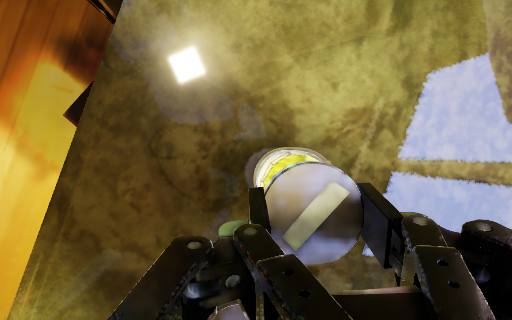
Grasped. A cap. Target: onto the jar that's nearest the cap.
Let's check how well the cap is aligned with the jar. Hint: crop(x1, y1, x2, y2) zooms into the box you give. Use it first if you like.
crop(200, 130, 390, 320)
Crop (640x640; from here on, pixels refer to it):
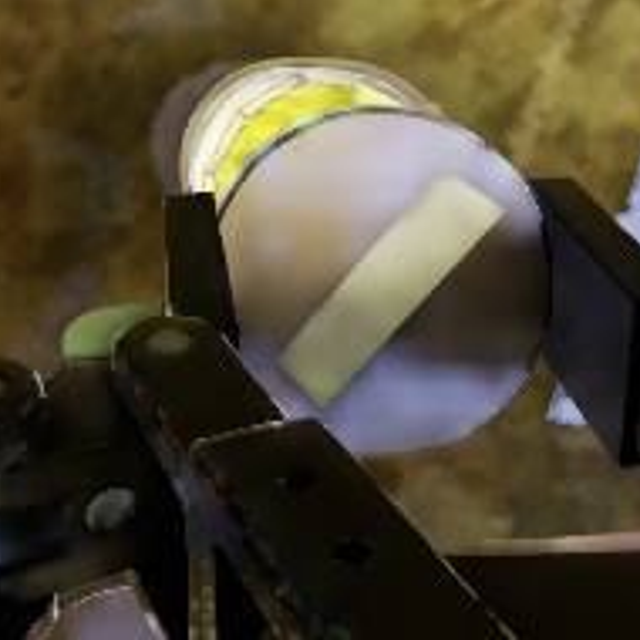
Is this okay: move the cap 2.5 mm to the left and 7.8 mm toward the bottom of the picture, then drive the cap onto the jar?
No. That move goes the wrong way. Swing the cap's tail end 3 degrees to the right, pivoting on its leading end. Shift the cap 2.5 mm to the left and 7.8 mm toward the top of the picture. Then guide it straight on.
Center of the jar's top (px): (344, 209)
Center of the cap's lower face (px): (367, 268)
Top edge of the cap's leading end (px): (367, 102)
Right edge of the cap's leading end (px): (533, 268)
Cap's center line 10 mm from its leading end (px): (380, 279)
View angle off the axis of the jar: 13 degrees
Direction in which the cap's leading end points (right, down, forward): [-0.01, 0.01, 1.00]
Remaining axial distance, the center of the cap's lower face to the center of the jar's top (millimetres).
Can't tell exactly from nearly end-on: probably 1 to 19 mm. A look from the side would settle it.
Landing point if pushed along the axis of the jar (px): (361, 264)
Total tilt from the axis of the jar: 4 degrees
